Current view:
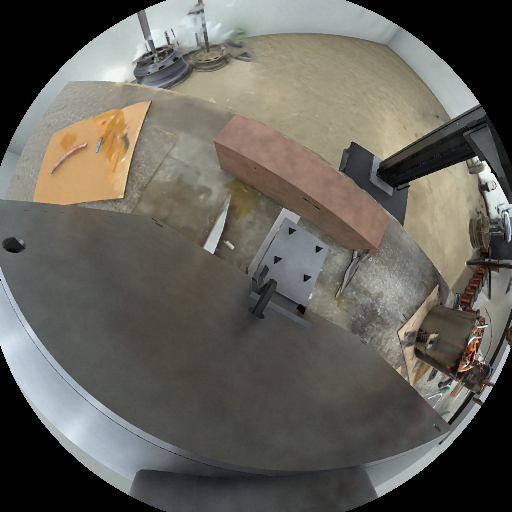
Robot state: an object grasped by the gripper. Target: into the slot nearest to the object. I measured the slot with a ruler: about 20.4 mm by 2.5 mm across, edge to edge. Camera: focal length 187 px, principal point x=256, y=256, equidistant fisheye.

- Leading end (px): x=292, y=212
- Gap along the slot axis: 16.7 mm
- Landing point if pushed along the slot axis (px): x=300, y=198
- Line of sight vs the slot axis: 66.9°
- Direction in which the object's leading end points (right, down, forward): [0.52, -0.85, -0.02]
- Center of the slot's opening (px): x=311, y=203
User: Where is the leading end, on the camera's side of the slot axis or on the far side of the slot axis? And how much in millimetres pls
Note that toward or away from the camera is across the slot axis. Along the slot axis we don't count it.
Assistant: Can't tell exactly from this view: somewhere between 6.0 mm to the camera's side and 5.0 mm to the far side. I'd look again from closer, or from another side.
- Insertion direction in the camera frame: [0.52, -0.85, 0.01]
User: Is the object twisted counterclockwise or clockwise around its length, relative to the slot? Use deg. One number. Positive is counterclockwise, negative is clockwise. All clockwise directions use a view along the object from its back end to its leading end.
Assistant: 17.1
